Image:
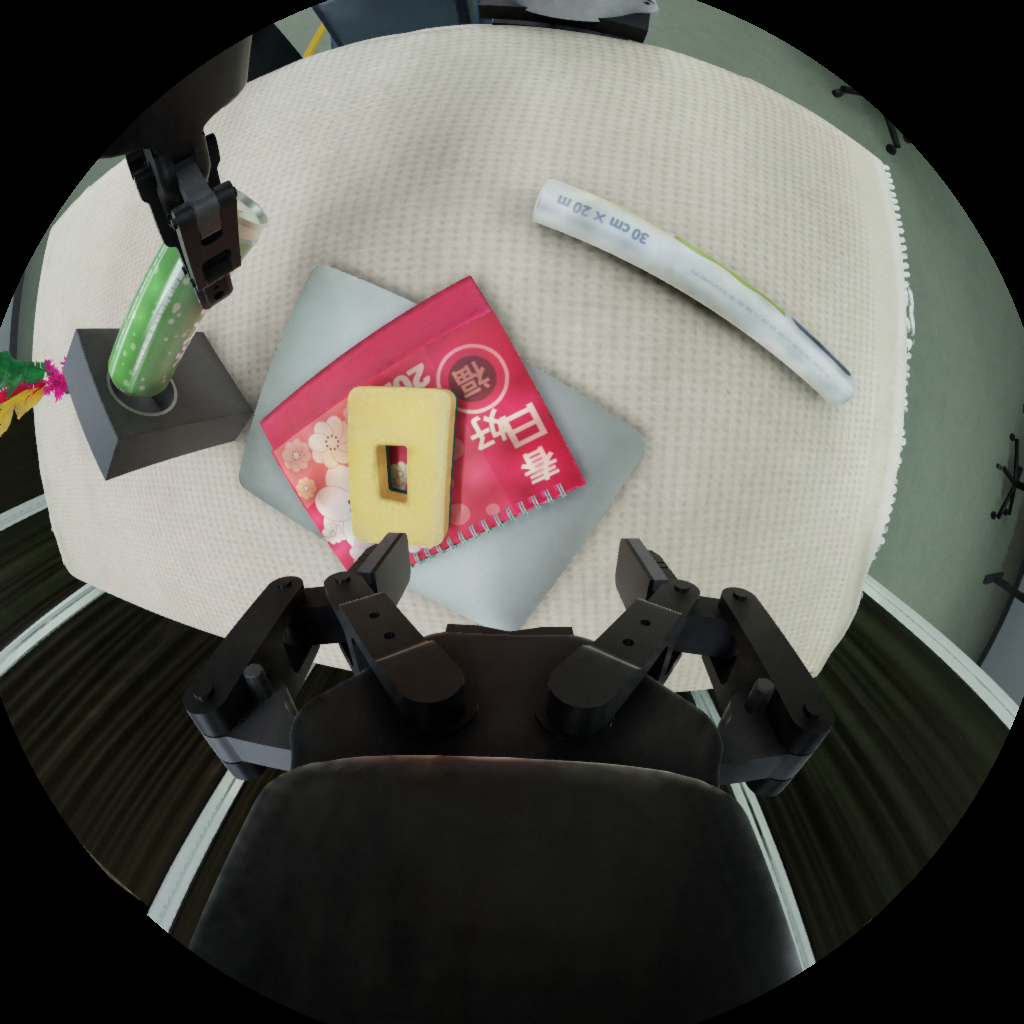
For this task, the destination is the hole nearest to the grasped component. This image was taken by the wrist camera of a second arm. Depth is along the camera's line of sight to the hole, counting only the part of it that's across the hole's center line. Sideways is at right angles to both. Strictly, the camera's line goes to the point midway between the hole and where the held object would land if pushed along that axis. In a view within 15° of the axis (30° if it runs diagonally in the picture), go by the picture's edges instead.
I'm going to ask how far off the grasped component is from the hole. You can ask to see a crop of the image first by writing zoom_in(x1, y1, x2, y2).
zoom_in(20, 170, 320, 470)
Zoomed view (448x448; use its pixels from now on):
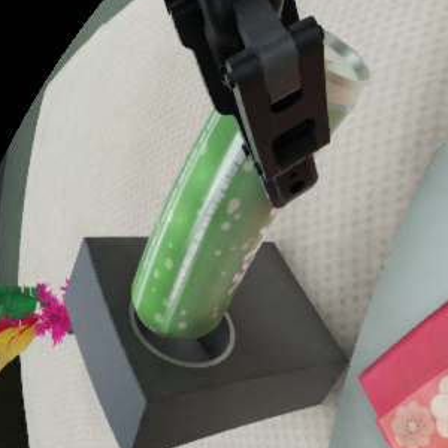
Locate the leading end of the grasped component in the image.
(174, 307)
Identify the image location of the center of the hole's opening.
(183, 320)
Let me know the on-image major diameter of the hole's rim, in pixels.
102
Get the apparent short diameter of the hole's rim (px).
73
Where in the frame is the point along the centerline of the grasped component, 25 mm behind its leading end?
(191, 268)
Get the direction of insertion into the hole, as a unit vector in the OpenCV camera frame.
[-0.79, 0.58, 0.22]
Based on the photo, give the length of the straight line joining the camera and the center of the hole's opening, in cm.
32.7 cm
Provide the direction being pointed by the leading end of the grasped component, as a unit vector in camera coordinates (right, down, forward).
[-0.79, 0.53, 0.29]
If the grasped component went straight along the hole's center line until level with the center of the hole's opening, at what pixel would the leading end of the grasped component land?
(173, 310)
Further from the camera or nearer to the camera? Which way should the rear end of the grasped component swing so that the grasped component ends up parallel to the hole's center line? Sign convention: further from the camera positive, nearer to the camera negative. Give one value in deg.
4
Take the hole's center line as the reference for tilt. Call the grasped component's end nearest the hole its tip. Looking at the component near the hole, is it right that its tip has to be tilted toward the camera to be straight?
Yes
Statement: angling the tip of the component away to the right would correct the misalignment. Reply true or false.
false
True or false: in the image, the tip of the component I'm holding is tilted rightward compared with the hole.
True
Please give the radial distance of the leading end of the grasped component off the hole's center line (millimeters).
8.6
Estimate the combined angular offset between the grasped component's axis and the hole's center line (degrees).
5
